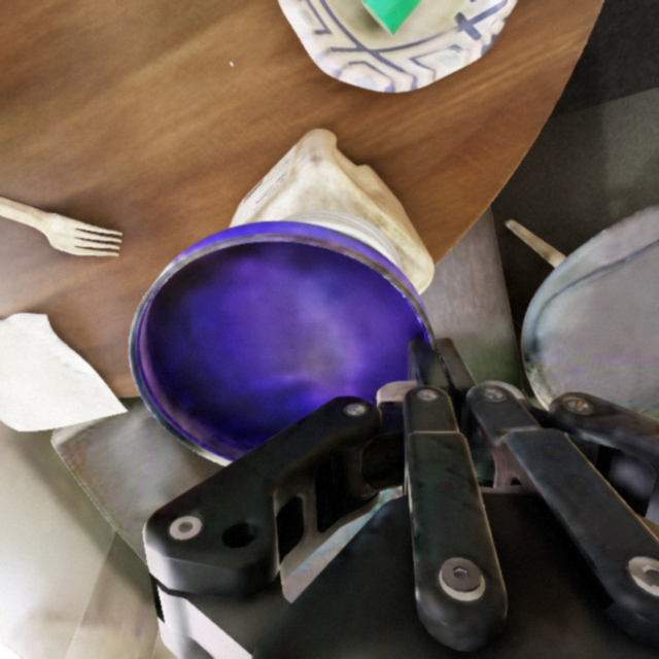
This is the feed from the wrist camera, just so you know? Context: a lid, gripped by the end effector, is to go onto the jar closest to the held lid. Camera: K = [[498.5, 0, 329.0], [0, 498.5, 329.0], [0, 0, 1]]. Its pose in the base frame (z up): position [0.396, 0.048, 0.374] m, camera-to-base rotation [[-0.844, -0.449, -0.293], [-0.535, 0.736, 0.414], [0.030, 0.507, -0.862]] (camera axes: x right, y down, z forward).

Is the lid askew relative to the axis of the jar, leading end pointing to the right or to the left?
Right
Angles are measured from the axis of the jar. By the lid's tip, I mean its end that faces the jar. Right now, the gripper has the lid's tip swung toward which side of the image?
Right
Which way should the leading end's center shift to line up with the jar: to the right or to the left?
Right
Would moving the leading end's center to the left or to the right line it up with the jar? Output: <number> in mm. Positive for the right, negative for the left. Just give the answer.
14.1
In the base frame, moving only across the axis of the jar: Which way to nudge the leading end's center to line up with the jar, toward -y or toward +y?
+y
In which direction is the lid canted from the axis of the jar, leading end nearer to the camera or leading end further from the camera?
Nearer
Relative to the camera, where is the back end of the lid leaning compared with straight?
Away from the camera
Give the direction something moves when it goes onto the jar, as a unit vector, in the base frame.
[0.00, 0.00, -1.00]
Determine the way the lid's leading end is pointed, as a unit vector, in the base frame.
[-0.02, -0.11, -0.99]
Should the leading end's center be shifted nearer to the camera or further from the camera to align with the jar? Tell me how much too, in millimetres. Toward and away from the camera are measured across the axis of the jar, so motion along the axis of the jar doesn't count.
20.6 mm further
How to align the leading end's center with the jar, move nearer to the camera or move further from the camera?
Further
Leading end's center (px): x=287, y=354
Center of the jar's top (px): x=322, y=304
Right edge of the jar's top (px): x=405, y=305
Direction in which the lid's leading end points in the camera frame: [0.05, -0.58, 0.82]
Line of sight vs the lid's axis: 38.8°
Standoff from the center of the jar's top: 77.5 mm
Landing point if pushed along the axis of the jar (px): x=294, y=265
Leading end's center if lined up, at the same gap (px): x=325, y=401
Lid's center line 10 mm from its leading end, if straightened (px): x=285, y=370
